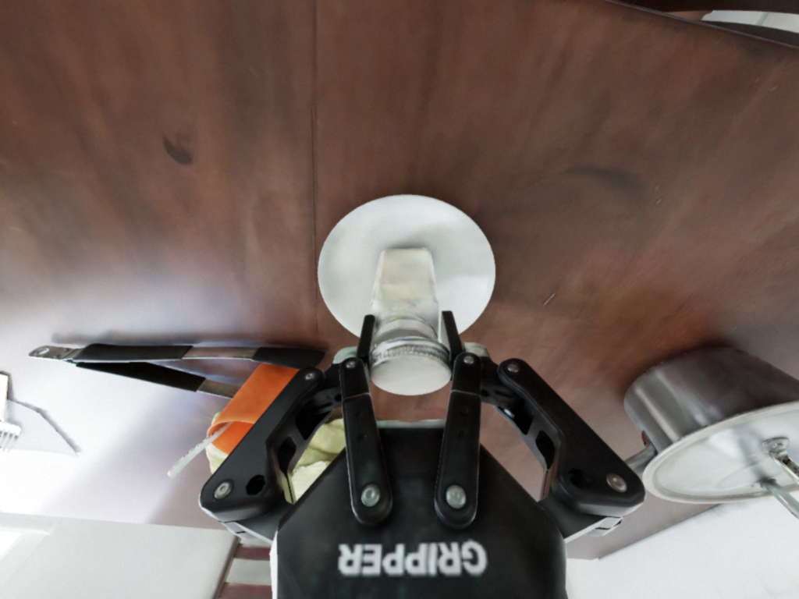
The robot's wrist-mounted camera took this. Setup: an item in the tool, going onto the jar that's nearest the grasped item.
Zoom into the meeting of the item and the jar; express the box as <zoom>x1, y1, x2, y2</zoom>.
<zoom>360, 300, 510, 450</zoom>
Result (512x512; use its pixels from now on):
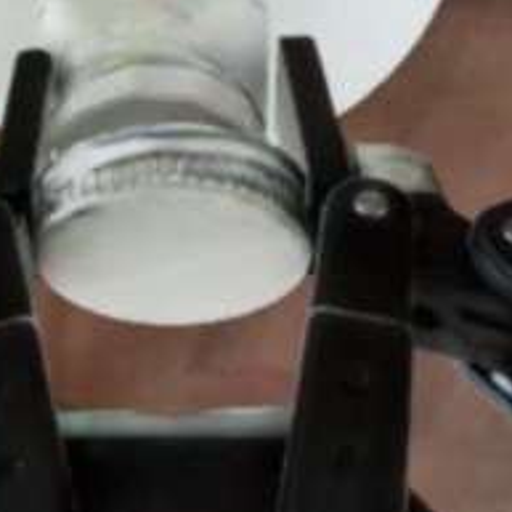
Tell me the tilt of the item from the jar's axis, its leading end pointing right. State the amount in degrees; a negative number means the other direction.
0
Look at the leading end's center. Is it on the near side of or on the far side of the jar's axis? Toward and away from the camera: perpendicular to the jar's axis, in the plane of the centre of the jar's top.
near side
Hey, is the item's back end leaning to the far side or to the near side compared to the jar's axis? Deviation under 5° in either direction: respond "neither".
far side
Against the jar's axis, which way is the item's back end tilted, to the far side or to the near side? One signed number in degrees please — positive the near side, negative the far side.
-11
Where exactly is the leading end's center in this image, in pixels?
(171, 205)
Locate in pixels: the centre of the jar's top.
(154, 179)
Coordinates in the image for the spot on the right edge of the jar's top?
(270, 179)
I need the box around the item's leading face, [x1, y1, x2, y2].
[32, 119, 311, 274]
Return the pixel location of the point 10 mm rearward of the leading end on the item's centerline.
(172, 263)
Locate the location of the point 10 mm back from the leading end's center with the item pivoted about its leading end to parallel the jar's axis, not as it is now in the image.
(172, 256)
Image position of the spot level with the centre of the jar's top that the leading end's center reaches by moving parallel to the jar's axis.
(171, 172)
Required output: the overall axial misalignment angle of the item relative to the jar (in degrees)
11°
